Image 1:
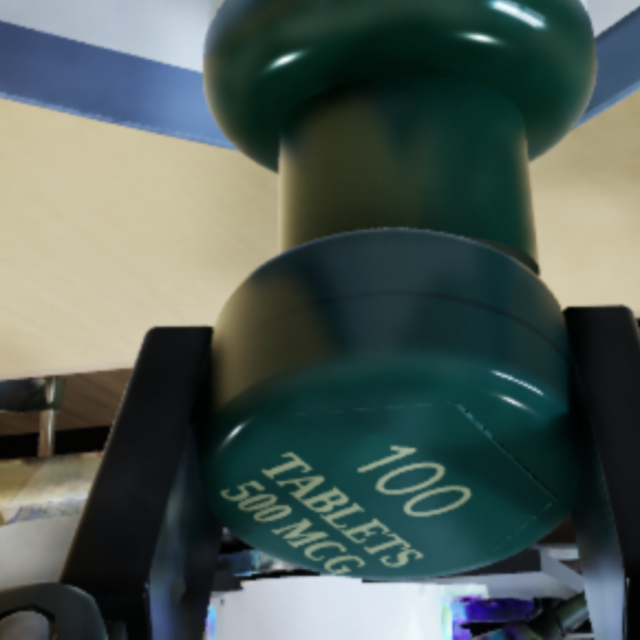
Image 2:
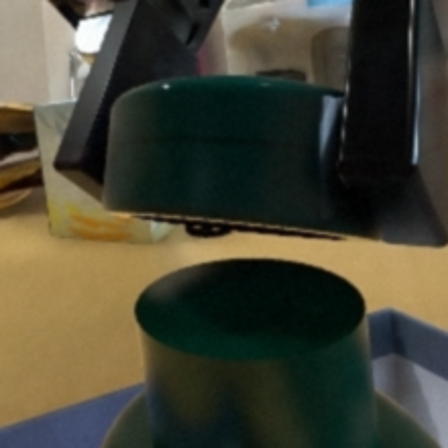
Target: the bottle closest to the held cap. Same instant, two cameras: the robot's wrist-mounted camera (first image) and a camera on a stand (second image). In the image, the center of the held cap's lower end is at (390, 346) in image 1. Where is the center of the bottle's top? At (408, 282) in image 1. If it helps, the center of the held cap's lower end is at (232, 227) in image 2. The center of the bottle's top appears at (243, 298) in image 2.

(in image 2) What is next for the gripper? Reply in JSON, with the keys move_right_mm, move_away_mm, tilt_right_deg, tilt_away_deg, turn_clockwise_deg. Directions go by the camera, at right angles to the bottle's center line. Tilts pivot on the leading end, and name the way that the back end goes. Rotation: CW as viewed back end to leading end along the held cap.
{"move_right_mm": 0.2, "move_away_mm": -4.6, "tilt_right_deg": -10, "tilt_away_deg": -19, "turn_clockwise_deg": 0}
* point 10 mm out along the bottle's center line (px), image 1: (412, 365)
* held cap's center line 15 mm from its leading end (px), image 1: (393, 466)
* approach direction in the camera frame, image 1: [-0.03, -0.88, 0.47]
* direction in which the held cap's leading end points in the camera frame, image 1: [-0.01, -0.64, 0.76]
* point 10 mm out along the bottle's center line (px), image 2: (234, 229)
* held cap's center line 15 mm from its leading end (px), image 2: (238, 129)
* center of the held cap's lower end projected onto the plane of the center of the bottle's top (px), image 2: (239, 284)
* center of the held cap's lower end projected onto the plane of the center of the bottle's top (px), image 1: (387, 271)
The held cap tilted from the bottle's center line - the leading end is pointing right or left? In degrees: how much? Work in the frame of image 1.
0°
